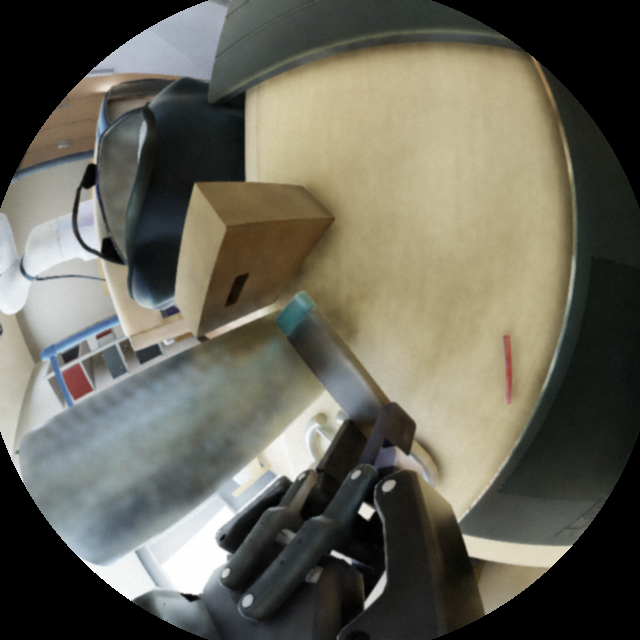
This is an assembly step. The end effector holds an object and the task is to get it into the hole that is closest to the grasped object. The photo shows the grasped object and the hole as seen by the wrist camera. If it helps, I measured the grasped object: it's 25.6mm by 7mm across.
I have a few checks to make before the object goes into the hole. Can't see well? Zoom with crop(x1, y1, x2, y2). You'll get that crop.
crop(150, 180, 440, 470)
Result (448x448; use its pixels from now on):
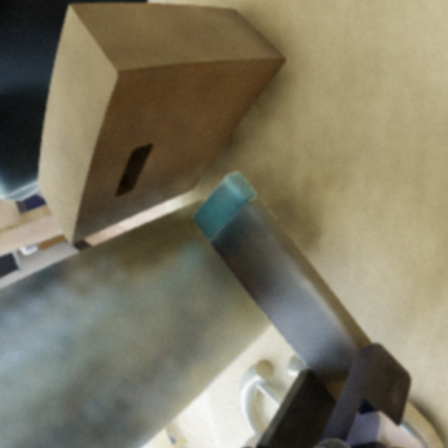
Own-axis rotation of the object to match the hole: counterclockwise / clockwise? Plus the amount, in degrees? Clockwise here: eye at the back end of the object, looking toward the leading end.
counterclockwise, 6°
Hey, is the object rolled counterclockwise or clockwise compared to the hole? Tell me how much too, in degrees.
clockwise, 6°
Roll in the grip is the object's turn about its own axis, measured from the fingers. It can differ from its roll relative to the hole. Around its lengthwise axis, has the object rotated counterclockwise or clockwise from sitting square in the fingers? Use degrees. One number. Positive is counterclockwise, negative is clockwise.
-2
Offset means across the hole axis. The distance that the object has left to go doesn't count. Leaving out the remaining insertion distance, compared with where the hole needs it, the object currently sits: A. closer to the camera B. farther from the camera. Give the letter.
B
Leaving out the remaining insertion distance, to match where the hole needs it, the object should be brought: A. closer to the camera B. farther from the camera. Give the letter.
A
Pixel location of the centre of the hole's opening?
(132, 171)
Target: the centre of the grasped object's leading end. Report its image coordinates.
(213, 194)
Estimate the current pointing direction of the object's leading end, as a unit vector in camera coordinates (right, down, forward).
[-0.61, -0.78, 0.11]
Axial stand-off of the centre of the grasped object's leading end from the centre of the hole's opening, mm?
22 mm
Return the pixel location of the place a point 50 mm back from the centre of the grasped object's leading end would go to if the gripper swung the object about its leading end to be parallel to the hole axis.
(305, 312)
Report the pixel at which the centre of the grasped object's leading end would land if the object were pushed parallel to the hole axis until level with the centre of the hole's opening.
(176, 145)
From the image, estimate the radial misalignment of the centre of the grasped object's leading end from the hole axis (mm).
18 mm
